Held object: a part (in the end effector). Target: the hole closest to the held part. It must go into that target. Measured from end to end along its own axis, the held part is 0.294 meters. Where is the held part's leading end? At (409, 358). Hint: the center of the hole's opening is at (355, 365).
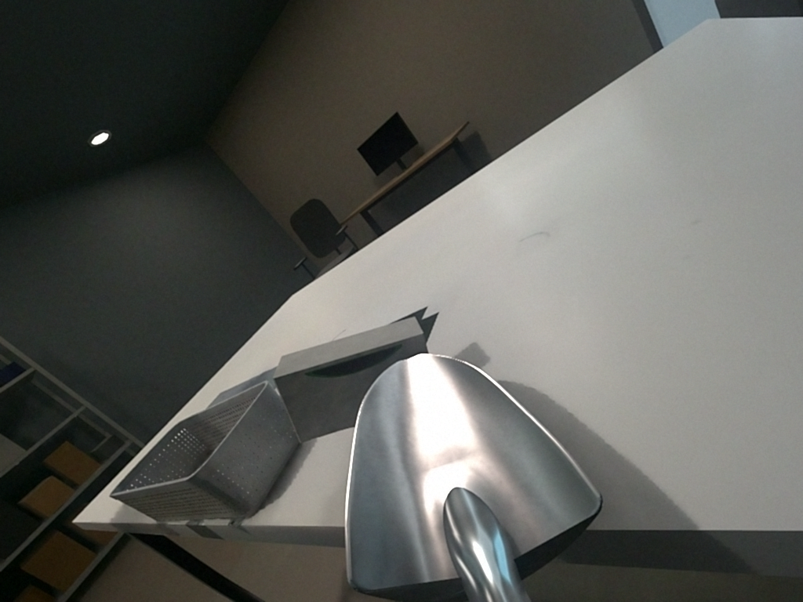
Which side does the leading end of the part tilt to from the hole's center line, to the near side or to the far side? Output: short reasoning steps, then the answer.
If it were straight, the part would be seen about 27° from end-on
It's seen about 28° from end-on
Its rear end leans 28 - 27 = 1° to the far side, so its leading end points to the near side
=> Near side
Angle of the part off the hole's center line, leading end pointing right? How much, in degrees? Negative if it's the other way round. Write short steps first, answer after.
Leading end at (409, 358)
50 mm back along its center line: (426, 404)
If it were straight, that would be at (425, 402)
The difference has a component of 1.2 px right
At about 2.07 px/mm, that's 1.2 / 2.07 = 0.6 mm
Its rear end leans asin(0.6 / 50) = 1° that way, so its leading end points left
=> -1
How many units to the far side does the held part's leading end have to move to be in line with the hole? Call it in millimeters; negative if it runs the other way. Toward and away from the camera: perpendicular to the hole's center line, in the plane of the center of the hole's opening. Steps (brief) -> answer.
Leading end at (409, 358), hole at (355, 365)
Gap along the axis ≈ 13.6 mm
Pushed straight in, it lands at (405, 349)
Its miss has a component of 6.0 px to the near side
Scale that way ≈ 1.41 px/mm
Offset = 6.0 / 1.41 = 4.3 mm
=> 4.3
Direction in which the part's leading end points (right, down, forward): [-0.15, -0.30, 0.94]
